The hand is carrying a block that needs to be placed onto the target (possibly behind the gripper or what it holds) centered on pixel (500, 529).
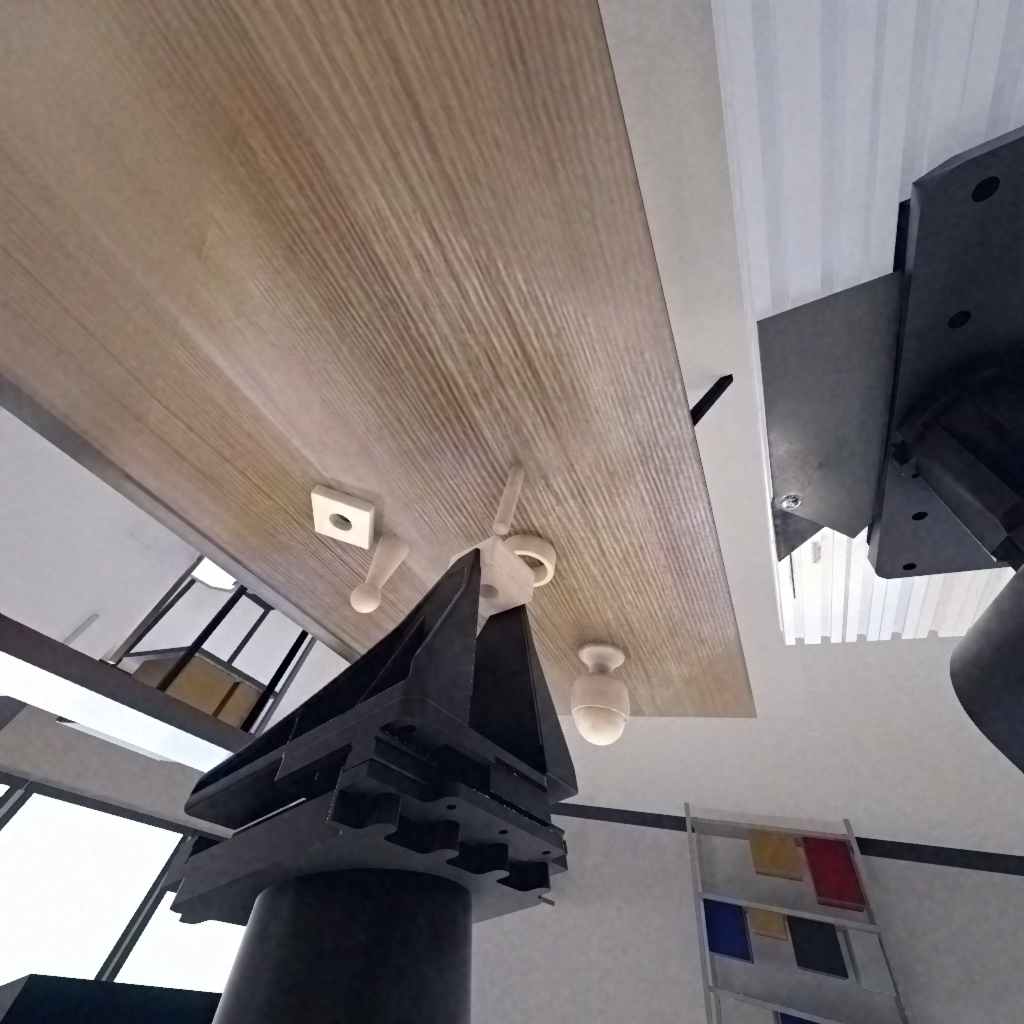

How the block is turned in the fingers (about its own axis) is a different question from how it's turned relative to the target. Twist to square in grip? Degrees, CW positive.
+2°
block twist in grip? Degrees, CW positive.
-2°
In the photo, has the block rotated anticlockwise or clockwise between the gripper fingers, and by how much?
It has rotated 2° anticlockwise between the fingers.
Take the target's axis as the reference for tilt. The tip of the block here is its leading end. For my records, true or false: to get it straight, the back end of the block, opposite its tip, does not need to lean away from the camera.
False
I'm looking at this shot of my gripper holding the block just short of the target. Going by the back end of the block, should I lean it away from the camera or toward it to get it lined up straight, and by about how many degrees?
Away from the camera, 3°
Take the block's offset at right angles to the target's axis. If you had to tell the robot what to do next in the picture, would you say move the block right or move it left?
I'd say move it left.
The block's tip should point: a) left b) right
b
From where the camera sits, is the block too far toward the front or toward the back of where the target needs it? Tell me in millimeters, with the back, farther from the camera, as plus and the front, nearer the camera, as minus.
-2.3 mm
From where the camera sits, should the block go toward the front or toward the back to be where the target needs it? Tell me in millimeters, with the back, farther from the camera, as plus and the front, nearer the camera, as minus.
+2.3 mm
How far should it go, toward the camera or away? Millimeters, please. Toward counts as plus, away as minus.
-2.3 mm
